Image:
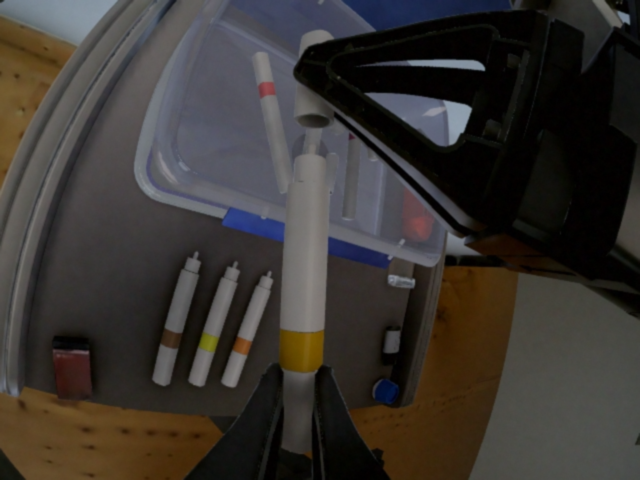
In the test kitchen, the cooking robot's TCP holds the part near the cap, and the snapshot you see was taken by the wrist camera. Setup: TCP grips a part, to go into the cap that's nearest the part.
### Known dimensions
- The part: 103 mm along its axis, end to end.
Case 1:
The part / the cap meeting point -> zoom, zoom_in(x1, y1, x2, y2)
zoom_in(250, 90, 430, 270)
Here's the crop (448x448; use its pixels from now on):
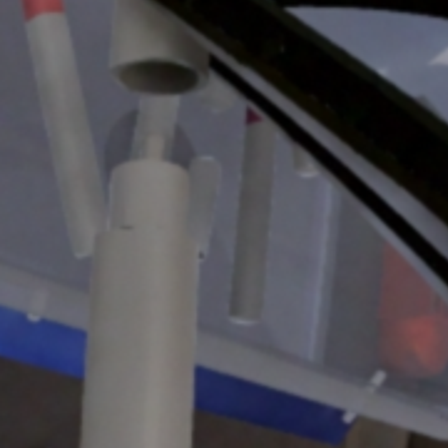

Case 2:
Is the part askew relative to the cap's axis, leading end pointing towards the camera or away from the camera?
Away

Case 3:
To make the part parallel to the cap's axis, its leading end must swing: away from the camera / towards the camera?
Towards
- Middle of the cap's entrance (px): (158, 78)
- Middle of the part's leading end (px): (152, 132)
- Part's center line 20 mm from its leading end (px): (144, 274)
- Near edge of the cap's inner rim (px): (159, 60)
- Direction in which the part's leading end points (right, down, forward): [0.04, -0.99, 0.12]
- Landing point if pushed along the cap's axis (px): (155, 78)
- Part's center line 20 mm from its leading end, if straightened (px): (145, 277)
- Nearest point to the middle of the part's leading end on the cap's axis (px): (156, 131)
